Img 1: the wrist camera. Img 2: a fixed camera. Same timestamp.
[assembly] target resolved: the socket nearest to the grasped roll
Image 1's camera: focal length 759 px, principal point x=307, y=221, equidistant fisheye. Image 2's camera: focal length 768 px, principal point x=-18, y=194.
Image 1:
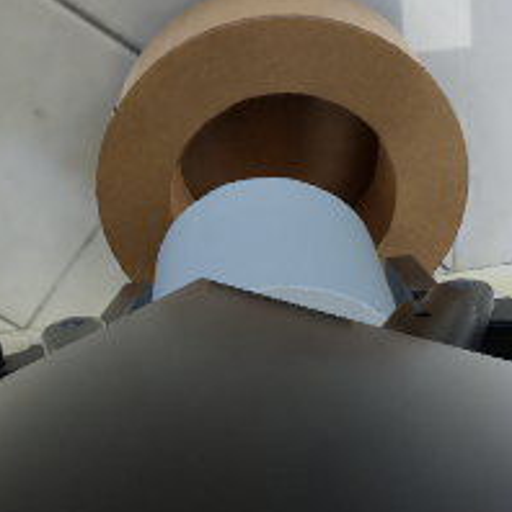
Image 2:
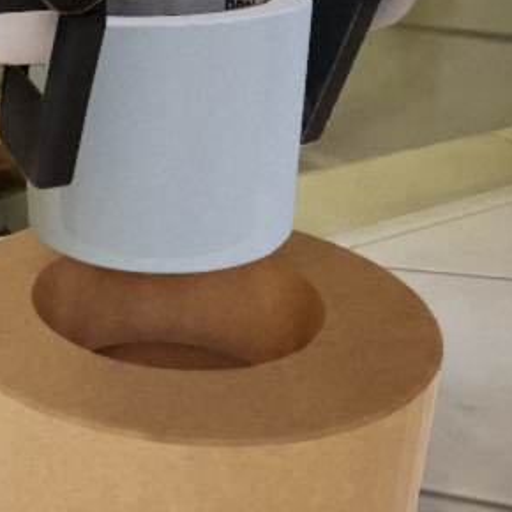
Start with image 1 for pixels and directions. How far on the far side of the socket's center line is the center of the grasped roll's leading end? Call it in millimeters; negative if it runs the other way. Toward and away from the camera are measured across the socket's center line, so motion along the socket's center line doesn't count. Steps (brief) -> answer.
Image 1: leading end at x=267, y=276, socket at x=284, y=200
Image 2: leading end at x=155, y=217, socket at x=172, y=293
Let g be the gap along the axis, d the offset away from image 1's camera, and s the offset to the right in image 1
s ≈ -6.4 mm
In image 1 it looks 19.0 mm out along the axis: 0.47 g + 0.88 d + 0.03 s = 19.0
In image 2 it looks 16.6 mm out along the axis: 0.89 g + 0.37 d - 0.26 s = 16.6
Solving: g = 9.9 mm, d = 16.5 mm
Answer: 16.5
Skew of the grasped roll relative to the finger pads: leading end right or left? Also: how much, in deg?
2° left
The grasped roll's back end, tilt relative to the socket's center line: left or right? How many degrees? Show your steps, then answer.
Leading end at x=267, y=276
10 mm back along its center line: x=269, y=298
If it were straight, that would be at x=268, y=299
The difference has a component of 1.0 px right
At about 4.09 px/mm, that's 1.0 / 4.09 = 0.2 mm
Its back end leans asin(0.2 / 10) = 1° that way, so its leading end points left
Answer: 1° right
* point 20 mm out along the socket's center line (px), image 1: x=289, y=239
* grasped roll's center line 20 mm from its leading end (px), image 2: x=157, y=131
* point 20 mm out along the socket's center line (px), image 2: x=175, y=202
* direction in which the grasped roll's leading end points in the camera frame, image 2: [0.06, 0.93, 0.36]
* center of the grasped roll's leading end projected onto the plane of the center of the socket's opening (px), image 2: x=154, y=257
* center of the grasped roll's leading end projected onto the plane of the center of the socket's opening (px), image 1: x=265, y=256
